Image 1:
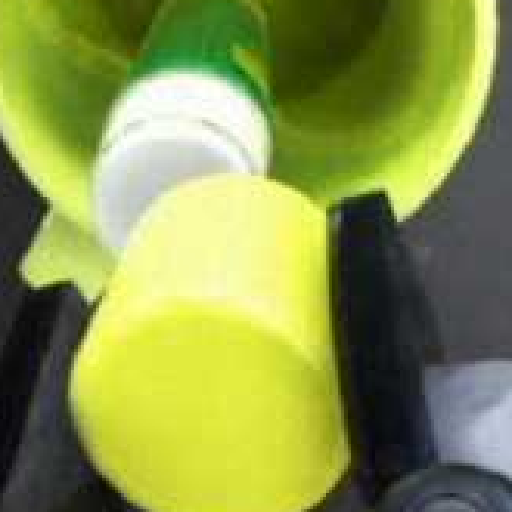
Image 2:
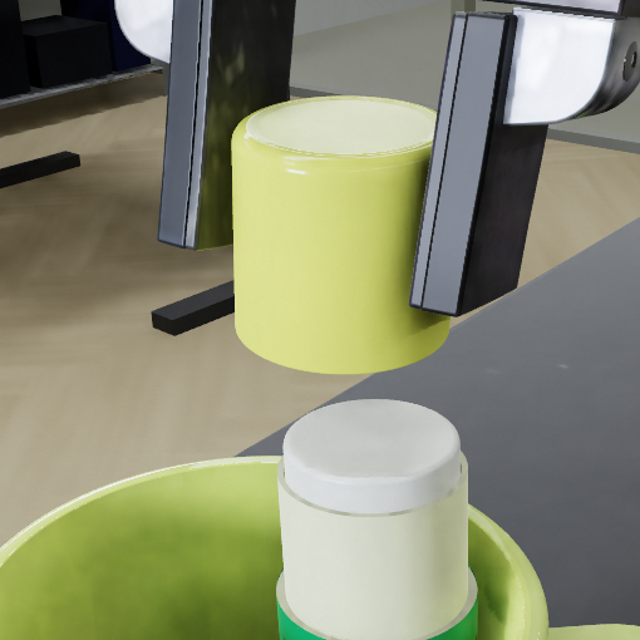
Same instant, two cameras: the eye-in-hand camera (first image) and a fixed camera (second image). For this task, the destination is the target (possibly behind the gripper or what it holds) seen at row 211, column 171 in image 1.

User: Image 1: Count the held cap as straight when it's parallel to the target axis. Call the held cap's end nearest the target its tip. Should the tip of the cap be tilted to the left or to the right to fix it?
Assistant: The tip should be tilted to the left.
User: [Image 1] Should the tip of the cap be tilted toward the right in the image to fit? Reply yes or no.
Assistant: no
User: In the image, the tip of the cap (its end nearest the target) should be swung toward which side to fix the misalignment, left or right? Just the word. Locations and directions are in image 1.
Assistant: left
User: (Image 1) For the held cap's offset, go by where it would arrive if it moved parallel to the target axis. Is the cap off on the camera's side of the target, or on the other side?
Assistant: the other side
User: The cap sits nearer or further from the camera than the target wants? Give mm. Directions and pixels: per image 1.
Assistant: Further, 2 mm.
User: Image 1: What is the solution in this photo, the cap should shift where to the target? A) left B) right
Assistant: A
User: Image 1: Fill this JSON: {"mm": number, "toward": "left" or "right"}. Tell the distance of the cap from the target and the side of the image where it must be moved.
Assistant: {"mm": 10, "toward": "left"}
